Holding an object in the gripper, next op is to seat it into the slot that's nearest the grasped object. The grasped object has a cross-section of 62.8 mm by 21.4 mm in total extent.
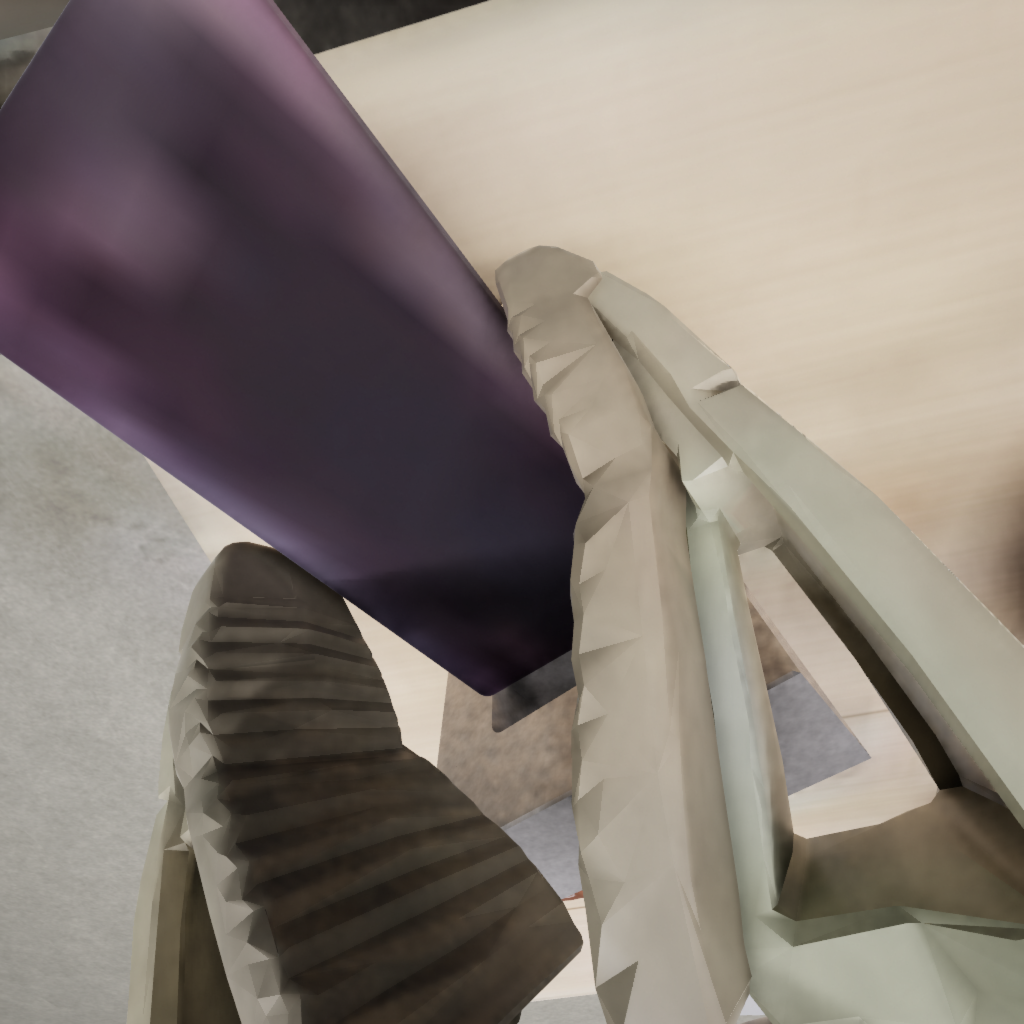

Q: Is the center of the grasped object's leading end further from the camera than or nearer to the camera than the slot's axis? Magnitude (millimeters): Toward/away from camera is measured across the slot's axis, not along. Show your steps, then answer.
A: Leading end at (578, 616), slot at (576, 651)
Gap along the axis ≈ 12.4 mm
Pushed straight in, it lands at (606, 643)
Its miss has a component of 17.9 px nearer to the camera
Scale that way ≈ 2.37 px/mm
Offset = 17.9 / 2.37 = 7.6 mm
Final answer: nearer, 7.6 mm
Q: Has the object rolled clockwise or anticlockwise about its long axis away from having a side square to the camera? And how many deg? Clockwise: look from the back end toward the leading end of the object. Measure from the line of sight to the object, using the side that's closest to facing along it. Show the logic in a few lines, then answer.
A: Across its leading end, its midline runs from (487, 671) to (682, 554)
Square to the camera, that would run from (495, 704) to (658, 531)
So it's rolled about 22° clockwise
Final answer: clockwise, 22°
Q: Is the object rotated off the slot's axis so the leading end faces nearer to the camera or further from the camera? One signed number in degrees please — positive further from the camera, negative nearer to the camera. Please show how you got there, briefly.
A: Leading end at (578, 616)
50 mm back along its center line: (447, 490)
If it were straight, that would be at (439, 486)
The difference has a component of 6.9 px nearer to the camera
At about 1.15 px/mm, that's 6.9 / 1.15 = 6.0 mm
Its back end leans asin(6.0 / 50) = 7° that way, so its leading end points further from the camera
Final answer: 7
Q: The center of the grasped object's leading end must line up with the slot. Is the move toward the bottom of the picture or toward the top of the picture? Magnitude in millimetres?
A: down, 7.1 mm
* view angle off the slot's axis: 52°
